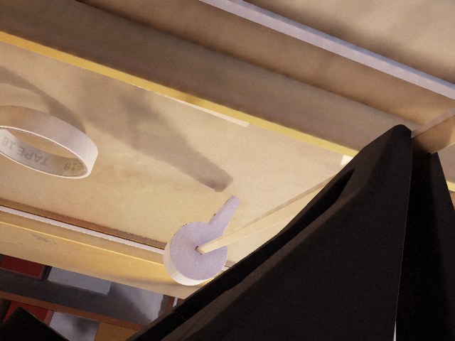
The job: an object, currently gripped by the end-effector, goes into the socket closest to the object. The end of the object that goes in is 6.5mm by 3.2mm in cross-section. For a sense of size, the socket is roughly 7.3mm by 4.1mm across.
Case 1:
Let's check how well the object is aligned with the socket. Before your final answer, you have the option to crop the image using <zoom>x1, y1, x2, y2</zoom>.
<zoom>170, 200, 270, 300</zoom>
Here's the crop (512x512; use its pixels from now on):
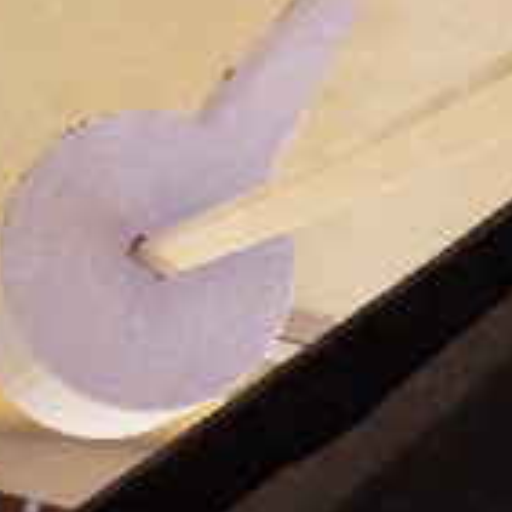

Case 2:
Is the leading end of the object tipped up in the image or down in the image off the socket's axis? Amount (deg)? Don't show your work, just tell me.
up, 5°

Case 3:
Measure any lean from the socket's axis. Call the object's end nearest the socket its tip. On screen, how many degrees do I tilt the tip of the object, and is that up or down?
5°, down

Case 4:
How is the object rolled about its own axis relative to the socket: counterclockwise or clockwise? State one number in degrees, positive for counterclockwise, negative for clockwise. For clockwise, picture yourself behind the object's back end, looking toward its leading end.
1

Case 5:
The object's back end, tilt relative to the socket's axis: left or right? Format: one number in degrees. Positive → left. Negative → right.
1

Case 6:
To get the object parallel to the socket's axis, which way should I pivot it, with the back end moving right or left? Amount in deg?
right, 1°
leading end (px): [156, 257]
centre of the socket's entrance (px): [150, 256]
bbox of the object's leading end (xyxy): [135, 237, 177, 277]
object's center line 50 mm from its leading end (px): [232, 220]
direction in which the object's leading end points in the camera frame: [-0.26, 0.28, 0.92]
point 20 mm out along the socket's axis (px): [180, 232]
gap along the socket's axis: 3 mm
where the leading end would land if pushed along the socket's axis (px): [151, 260]
